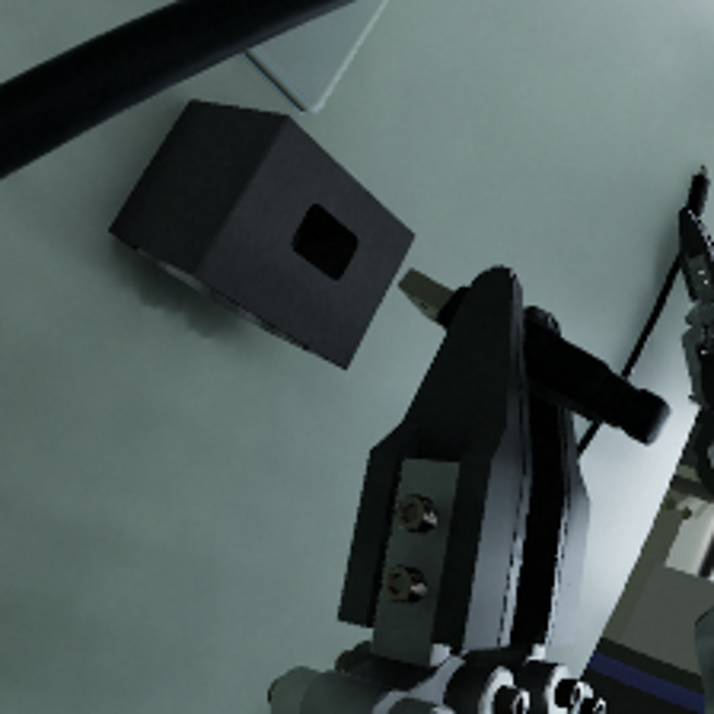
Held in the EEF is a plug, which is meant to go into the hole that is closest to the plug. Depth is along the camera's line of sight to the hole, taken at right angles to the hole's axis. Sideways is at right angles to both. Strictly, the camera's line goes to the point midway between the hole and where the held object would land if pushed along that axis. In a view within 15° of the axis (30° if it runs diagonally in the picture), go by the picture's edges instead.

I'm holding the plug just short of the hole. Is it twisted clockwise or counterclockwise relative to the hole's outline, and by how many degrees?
Clockwise, 7 degrees.
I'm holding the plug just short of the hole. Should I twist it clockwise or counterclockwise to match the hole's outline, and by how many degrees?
Counterclockwise, 7 degrees.
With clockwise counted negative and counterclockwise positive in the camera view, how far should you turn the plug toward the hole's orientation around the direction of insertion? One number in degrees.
+7°
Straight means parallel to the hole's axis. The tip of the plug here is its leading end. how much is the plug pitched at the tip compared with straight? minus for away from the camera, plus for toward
-2°
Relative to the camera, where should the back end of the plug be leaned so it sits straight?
Away from the camera
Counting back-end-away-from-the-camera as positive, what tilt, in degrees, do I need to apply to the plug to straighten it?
2 degrees
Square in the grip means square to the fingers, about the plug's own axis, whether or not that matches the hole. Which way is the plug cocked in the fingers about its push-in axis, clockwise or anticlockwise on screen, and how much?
clockwise, 8°
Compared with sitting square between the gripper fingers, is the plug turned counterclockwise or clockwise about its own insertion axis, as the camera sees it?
Clockwise
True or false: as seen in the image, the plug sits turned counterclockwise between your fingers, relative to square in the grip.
False
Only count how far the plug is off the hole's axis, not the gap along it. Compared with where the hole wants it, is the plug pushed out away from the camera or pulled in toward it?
Pulled in
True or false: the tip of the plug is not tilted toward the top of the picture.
False
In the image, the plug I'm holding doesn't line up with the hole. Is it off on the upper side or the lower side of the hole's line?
lower
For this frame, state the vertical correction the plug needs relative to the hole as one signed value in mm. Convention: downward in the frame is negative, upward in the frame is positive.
+3.6 mm
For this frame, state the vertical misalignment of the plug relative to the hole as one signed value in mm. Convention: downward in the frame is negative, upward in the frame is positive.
-3.6 mm
